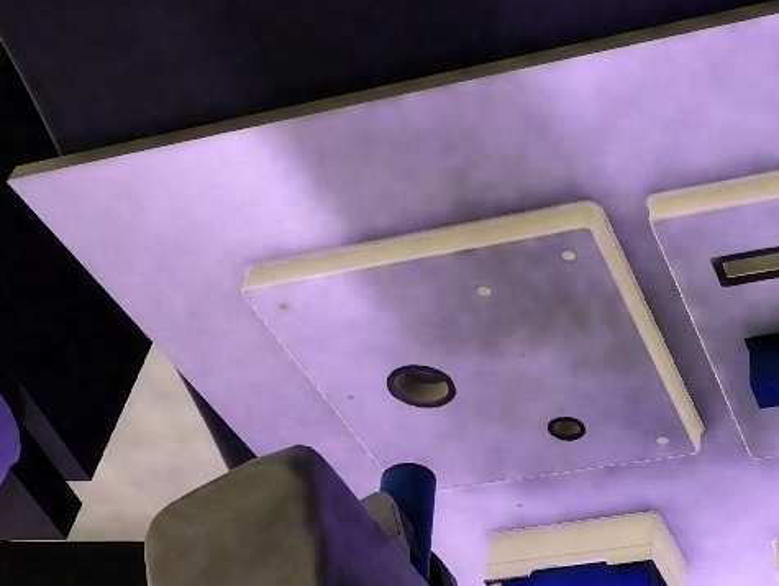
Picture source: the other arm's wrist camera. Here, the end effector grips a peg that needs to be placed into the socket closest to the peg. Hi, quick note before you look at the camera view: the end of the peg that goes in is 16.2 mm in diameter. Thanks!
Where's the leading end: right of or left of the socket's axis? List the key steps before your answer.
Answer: Leading end at (408, 478), socket at (421, 387)
Gap along the axis ≈ 34.9 mm
Pushed straight in, it lands at (430, 386)
Its miss has a component of 8.7 px right
Scale that way ≈ 3.2 px/mm
Offset = 8.7 / 3.2 = 2.7 mm
=> right
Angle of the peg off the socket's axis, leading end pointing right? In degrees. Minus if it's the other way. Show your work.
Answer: Leading end at (408, 478)
10 mm back along its center line: (405, 506)
If it were straight, that would be at (402, 507)
The difference has a component of 3.5 px right
At about 3.48 px/mm, that's 3.5 / 3.48 = 1.0 mm
Its tail end leans asin(1.0 / 10) = 6° that way, so its leading end points left
=> -6
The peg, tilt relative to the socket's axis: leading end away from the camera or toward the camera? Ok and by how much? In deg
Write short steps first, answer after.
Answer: Leading end at (408, 478)
10 mm back along its center line: (405, 506)
If it were straight, that would be at (402, 507)
The difference has a component of 1.5 px toward the camera
At about 1.84 px/mm, that's 1.5 / 1.84 = 0.8 mm
Its tail end leans asin(0.8 / 10) = 5° that way, so its leading end points away from the camera
=> away, 5°
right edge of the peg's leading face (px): (436, 481)
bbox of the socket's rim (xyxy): [394, 370, 448, 403]
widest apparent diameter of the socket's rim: 55 px
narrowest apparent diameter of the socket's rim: 32 px
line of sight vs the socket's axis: 53°
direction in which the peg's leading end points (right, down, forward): [-0.09, -0.68, 0.73]
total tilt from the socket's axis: 7°
